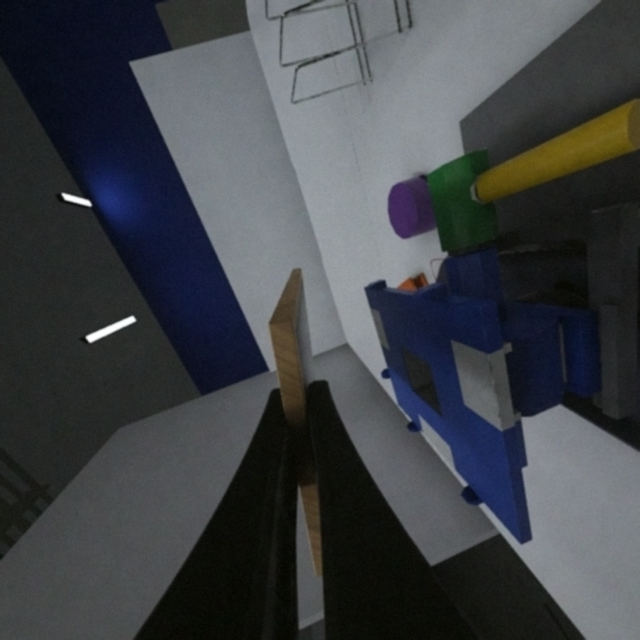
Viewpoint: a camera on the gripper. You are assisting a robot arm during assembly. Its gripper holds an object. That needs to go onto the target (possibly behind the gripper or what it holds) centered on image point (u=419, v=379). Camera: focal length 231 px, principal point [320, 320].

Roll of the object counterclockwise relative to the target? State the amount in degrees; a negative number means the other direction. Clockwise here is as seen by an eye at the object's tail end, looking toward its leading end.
-7
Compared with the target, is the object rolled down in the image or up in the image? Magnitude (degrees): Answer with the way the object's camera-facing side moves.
Down, 7°
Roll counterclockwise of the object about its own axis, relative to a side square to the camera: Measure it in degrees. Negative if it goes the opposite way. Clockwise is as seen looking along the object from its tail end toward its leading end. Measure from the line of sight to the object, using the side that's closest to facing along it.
-34
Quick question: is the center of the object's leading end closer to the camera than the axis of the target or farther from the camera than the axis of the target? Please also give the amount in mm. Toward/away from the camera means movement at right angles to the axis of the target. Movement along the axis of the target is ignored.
Closer, 15.6 mm
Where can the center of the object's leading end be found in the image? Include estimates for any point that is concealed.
[312, 381]
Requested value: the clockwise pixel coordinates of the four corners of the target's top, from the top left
[363, 286], [481, 306], [522, 548], [397, 405]
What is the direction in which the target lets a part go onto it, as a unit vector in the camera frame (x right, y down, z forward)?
[0.93, -0.35, 0.08]
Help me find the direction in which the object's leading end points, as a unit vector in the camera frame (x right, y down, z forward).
[0.99, -0.11, 0.02]
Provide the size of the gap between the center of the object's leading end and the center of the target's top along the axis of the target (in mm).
60.4 mm
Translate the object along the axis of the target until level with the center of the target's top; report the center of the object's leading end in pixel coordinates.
[411, 341]
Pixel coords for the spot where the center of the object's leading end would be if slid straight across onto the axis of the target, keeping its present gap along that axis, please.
[326, 417]
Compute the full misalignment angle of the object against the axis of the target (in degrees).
14°
